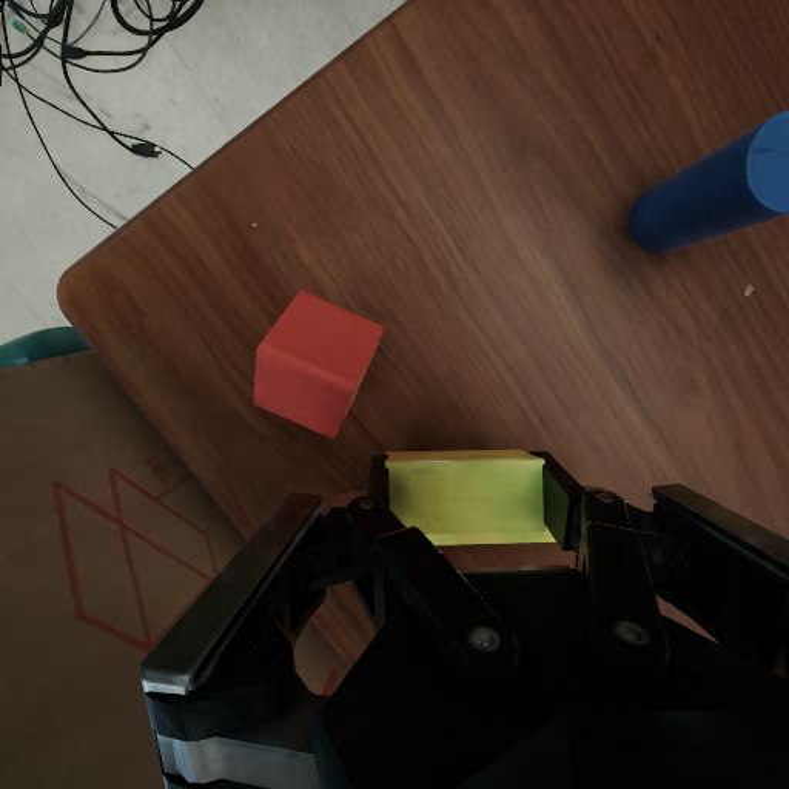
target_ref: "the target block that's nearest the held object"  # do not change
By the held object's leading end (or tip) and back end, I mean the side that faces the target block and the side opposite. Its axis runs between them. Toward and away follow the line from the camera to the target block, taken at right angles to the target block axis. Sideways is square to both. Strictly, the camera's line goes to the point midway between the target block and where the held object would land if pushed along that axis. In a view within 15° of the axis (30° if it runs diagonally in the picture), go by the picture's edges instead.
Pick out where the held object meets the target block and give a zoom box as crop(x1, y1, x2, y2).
crop(260, 240, 640, 620)
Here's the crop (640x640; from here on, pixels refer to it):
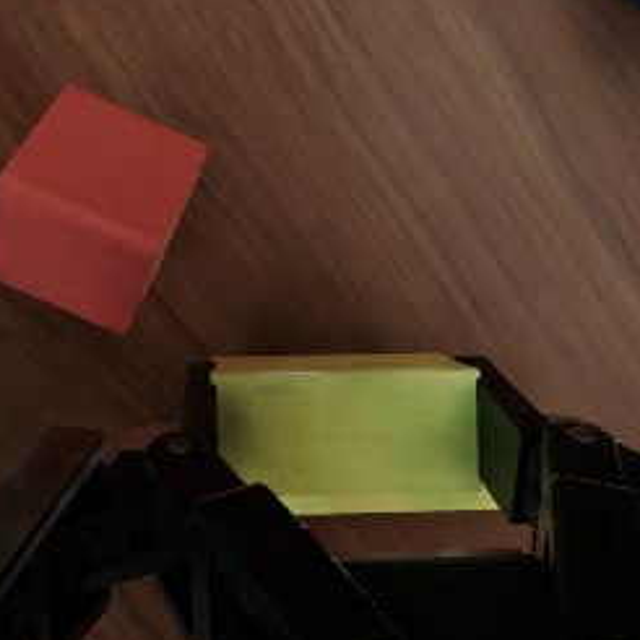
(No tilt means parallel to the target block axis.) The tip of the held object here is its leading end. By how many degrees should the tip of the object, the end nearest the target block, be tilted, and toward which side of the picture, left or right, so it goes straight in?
3° to the right
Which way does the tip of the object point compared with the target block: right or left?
Left
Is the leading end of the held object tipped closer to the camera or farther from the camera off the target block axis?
farther
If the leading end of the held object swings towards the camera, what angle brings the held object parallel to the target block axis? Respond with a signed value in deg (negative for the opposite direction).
7
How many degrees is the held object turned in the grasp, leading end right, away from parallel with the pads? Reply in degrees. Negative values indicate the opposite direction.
0
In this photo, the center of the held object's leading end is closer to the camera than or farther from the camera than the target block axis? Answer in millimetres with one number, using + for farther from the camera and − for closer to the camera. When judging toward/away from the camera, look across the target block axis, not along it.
-20.1
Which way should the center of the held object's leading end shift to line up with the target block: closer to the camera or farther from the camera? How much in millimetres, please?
farther, 20.1 mm
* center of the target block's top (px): [356, 464]
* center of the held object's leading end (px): [325, 406]
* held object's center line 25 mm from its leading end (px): [343, 431]
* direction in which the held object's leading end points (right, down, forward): [-0.02, -0.01, 1.00]
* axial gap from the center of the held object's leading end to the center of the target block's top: 3.6 mm
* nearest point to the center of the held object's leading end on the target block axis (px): [358, 470]
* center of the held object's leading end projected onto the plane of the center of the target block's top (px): [323, 401]
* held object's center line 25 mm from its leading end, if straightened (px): [342, 445]
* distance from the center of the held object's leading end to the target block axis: 20.1 mm
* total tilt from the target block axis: 8 deg
